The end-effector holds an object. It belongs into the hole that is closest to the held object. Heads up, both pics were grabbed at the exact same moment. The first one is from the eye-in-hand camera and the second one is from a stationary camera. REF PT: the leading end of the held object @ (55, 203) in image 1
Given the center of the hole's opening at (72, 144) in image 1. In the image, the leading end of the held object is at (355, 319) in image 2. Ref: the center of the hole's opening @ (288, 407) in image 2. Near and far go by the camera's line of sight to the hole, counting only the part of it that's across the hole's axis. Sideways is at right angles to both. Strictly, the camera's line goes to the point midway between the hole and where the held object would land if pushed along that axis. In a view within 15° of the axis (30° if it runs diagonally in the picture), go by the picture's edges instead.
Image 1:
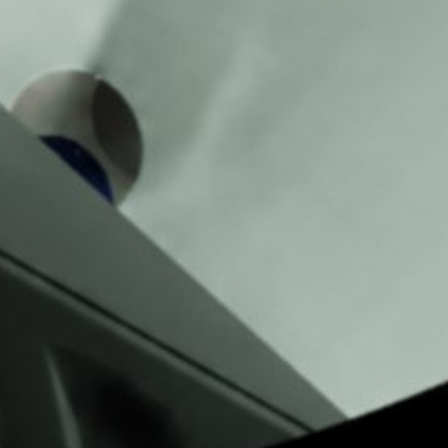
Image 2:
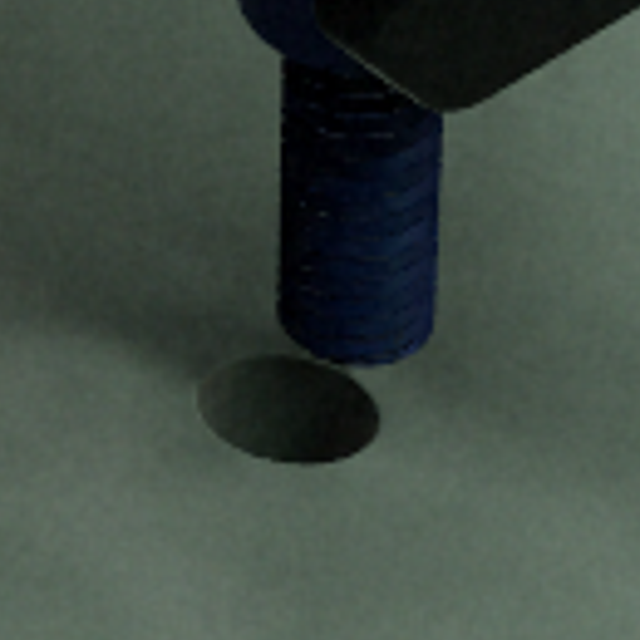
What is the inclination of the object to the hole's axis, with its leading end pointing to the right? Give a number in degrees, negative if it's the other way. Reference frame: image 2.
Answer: 6
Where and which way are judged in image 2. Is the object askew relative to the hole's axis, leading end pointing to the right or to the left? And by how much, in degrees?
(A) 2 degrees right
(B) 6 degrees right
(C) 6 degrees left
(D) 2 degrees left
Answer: B
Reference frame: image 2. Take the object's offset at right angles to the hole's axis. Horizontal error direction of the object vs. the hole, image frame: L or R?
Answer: R
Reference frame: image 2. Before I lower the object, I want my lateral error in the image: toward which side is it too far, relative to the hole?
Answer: The right.
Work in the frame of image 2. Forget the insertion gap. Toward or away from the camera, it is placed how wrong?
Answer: Too far away from the camera
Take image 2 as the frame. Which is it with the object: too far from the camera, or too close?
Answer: Too far from the camera, 1.2 mm.
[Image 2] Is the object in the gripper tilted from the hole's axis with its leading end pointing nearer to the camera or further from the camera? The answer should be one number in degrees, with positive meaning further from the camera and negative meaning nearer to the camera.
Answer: 6
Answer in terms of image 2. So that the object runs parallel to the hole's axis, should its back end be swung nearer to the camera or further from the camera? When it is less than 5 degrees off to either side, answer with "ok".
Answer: further
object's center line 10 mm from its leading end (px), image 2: (360, 163)
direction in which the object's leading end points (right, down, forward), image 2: [0.03, 0.84, 0.55]
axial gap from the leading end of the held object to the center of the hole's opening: 5.1 mm
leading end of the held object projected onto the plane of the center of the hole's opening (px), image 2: (342, 403)
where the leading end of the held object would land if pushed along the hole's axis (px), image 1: (89, 189)
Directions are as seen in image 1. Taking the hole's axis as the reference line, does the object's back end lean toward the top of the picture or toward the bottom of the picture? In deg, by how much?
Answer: 8 degrees up
